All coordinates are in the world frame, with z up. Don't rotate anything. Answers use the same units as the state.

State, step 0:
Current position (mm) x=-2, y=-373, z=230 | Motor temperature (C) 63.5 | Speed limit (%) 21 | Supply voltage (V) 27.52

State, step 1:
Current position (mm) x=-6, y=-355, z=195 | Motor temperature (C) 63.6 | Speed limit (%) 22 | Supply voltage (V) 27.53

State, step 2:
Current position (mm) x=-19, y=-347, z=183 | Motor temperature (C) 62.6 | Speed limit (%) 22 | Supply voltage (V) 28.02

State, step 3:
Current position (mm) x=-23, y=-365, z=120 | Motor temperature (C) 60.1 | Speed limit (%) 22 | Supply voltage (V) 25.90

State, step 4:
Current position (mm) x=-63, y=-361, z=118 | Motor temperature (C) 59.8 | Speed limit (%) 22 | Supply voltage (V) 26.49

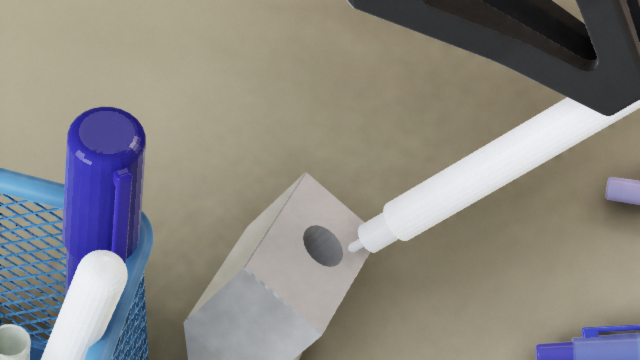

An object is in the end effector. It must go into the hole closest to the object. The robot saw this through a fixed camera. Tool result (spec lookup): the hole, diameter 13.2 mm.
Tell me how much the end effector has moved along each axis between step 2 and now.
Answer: x=-44, y=-14, z=-65
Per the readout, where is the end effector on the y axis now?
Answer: -361 mm
